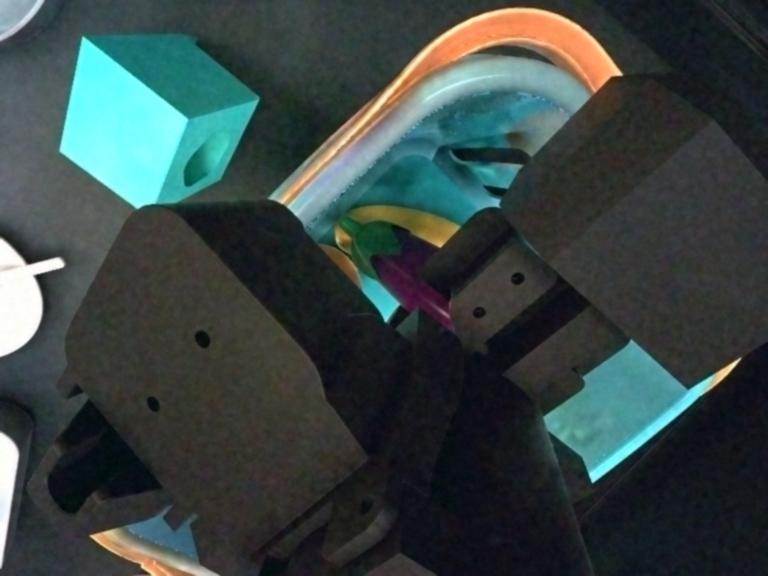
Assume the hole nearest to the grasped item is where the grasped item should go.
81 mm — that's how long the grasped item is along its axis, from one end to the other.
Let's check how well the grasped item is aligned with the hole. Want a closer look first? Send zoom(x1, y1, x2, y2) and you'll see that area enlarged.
zoom(100, 50, 490, 440)
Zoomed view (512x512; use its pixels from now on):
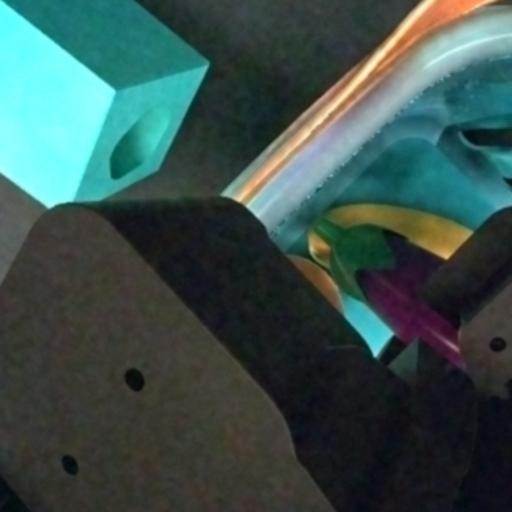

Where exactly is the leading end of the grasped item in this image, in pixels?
[316, 223]

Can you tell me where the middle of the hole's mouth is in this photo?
[140, 142]

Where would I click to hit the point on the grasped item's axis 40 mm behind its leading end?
[412, 291]

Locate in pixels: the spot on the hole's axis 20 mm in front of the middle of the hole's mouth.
[190, 181]

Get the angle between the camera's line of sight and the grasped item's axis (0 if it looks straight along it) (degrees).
87 degrees

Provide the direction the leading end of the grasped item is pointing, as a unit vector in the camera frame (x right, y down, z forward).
[-0.81, -0.57, -0.12]

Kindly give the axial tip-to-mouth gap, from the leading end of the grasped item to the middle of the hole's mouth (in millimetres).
60.9 mm

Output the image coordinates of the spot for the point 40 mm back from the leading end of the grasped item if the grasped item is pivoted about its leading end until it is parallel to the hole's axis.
[408, 296]

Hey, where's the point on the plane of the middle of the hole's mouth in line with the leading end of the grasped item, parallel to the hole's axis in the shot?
[166, 104]

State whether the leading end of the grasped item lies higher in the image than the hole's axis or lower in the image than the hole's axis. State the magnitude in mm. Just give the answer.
Higher, 15.1 mm

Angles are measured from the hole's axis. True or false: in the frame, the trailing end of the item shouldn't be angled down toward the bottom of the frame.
False

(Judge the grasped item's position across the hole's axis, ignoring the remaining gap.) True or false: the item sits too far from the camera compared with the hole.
False

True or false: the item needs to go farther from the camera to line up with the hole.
True
